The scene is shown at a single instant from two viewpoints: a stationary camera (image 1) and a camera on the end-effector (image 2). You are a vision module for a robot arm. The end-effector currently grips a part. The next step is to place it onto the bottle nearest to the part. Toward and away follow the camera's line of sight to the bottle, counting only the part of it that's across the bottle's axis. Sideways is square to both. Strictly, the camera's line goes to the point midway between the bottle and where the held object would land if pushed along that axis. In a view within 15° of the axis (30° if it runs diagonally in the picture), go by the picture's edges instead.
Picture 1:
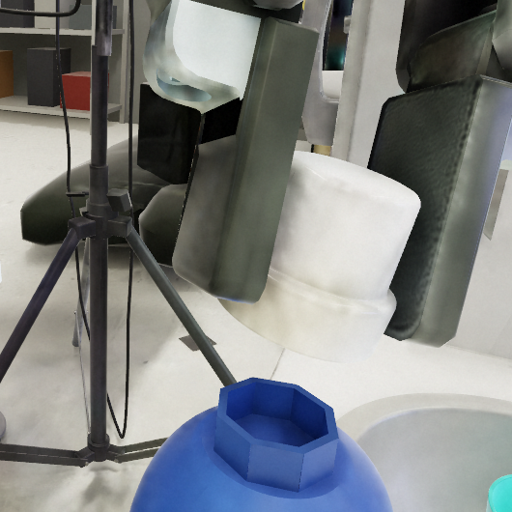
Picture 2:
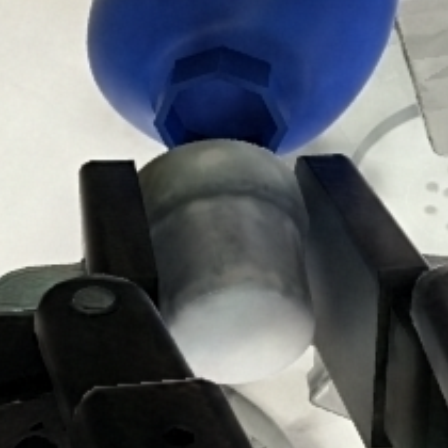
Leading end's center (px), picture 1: (289, 314)
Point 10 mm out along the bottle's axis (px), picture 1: (283, 358)
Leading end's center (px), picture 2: (209, 204)
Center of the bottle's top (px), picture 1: (275, 411)
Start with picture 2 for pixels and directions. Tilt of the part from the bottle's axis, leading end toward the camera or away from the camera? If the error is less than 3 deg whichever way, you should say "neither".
neither
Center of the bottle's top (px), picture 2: (219, 126)
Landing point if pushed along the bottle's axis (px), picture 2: (220, 127)
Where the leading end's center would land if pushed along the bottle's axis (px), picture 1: (276, 411)
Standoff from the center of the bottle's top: 17.8 mm
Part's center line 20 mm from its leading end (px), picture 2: (234, 315)
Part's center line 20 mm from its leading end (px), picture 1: (341, 195)
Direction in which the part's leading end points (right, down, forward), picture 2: [-0.01, -0.59, 0.81]
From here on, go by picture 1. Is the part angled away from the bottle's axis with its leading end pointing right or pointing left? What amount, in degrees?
Left, 14 deg
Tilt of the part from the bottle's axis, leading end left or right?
Left
